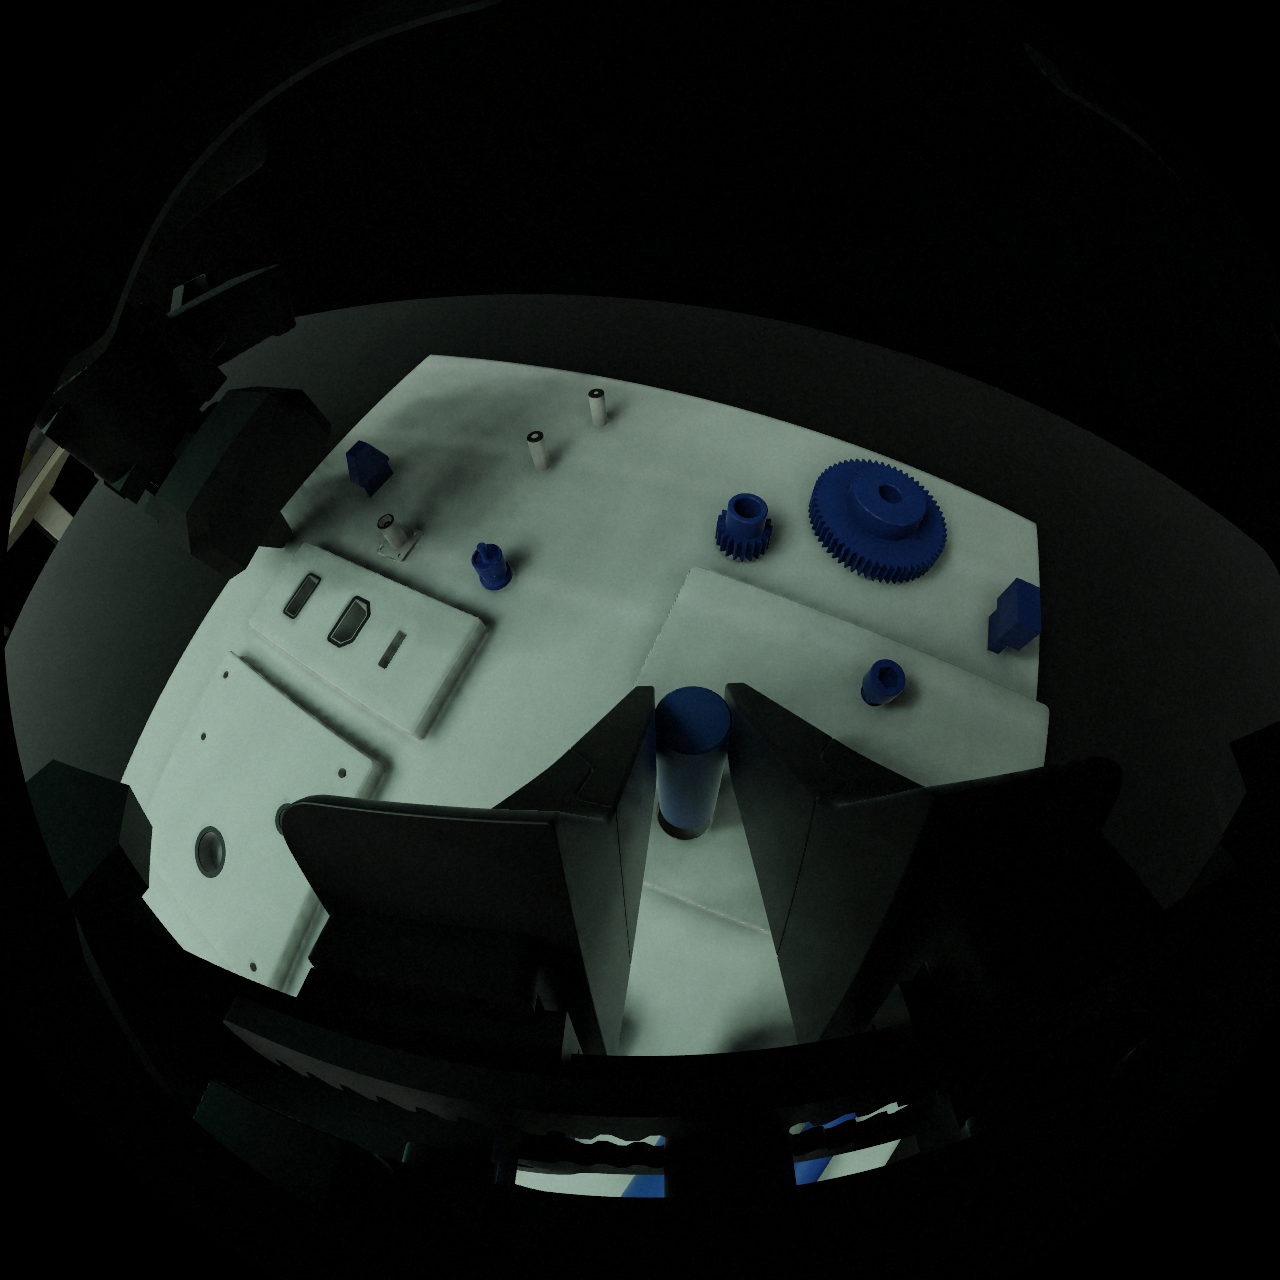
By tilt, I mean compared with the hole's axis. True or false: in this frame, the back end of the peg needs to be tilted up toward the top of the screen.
False
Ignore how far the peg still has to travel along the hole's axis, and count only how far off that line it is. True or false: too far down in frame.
False
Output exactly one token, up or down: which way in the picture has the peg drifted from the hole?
up
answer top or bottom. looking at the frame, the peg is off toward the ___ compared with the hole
top
